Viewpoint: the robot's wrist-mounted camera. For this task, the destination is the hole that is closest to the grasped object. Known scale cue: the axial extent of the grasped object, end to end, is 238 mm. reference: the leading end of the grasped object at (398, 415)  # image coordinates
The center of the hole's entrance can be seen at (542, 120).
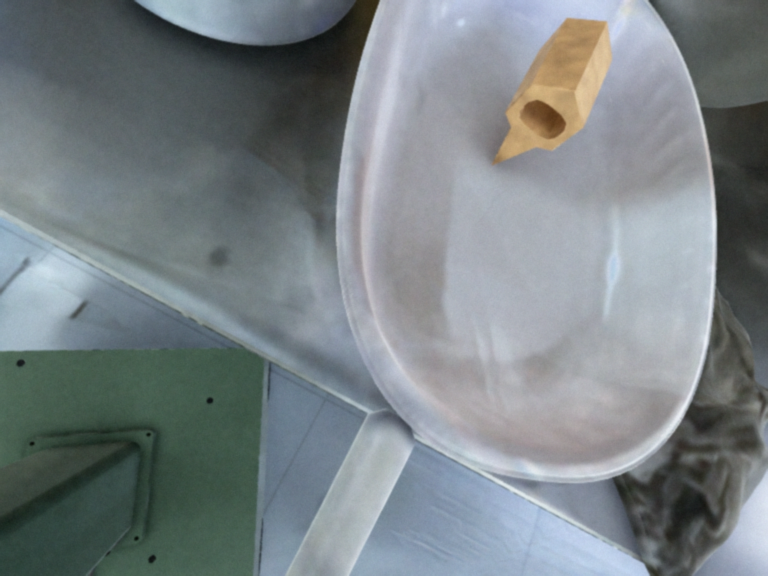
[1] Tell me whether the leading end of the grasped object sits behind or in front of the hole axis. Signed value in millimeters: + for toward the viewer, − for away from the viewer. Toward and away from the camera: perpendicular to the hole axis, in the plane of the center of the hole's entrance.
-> -7.8
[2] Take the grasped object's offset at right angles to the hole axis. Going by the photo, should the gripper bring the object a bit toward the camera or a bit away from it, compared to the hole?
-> A bit toward the camera, 7.8 mm.
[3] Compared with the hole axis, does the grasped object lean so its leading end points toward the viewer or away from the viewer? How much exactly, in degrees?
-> toward, 1.5°
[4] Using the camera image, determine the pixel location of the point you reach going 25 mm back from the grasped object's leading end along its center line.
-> (366, 476)
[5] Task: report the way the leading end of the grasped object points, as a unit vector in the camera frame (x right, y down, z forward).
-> [0.49, -0.82, 0.28]
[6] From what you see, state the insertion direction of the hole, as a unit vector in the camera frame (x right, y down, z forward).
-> [0.48, -0.82, 0.31]
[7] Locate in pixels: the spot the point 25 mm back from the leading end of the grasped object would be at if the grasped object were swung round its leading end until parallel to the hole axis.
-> (367, 477)
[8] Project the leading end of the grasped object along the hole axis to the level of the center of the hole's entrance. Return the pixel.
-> (536, 131)
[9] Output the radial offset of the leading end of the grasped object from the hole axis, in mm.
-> 7.8 mm
